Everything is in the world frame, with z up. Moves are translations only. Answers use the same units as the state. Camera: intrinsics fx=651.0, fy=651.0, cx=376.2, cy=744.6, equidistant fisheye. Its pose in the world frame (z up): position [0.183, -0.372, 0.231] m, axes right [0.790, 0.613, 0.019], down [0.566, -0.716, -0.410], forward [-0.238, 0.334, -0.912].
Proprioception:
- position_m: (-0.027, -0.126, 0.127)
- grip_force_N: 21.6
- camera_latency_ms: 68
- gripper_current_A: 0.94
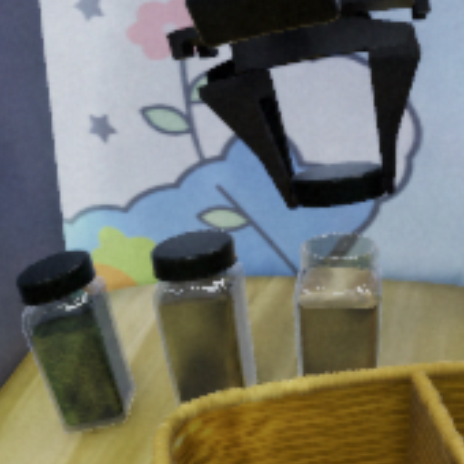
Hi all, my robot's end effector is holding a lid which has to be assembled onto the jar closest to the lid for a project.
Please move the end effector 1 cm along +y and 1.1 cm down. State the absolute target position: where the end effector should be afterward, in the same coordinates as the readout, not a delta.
(-0.027, -0.116, 0.116)
